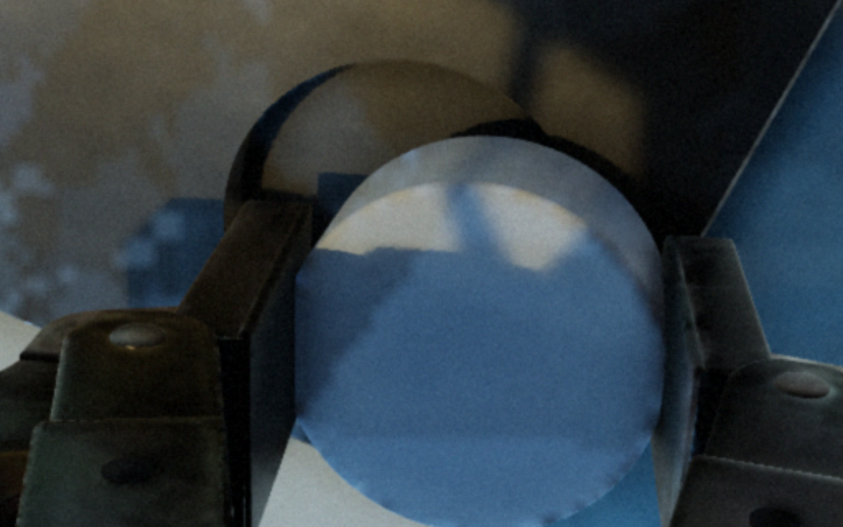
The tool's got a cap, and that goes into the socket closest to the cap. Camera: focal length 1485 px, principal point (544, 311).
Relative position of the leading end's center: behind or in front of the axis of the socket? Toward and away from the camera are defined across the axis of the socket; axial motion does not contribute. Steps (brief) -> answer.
Leading end at (491, 308), socket at (402, 234)
Gap along the axis ≈ 6.8 mm
Pushed straight in, it lands at (495, 282)
Its miss has a component of 24.0 px away from the viewer
Scale that way ≈ 8.03 px/mm
Offset = 24.0 / 8.03 = 3.0 mm
Final answer: Behind
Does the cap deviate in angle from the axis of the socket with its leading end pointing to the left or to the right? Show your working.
Leading end at (491, 308)
10 mm back along its center line: (478, 345)
If it were straight, that would be at (484, 348)
The difference has a component of 6.5 px to the left
At about 9.59 px/mm, that's 6.5 / 9.59 = 0.7 mm
Its back end leans asin(0.7 / 10) = 4° that way, so its leading end points to the right
Final answer: Right
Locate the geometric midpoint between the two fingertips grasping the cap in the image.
(482, 303)
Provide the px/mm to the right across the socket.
8.9
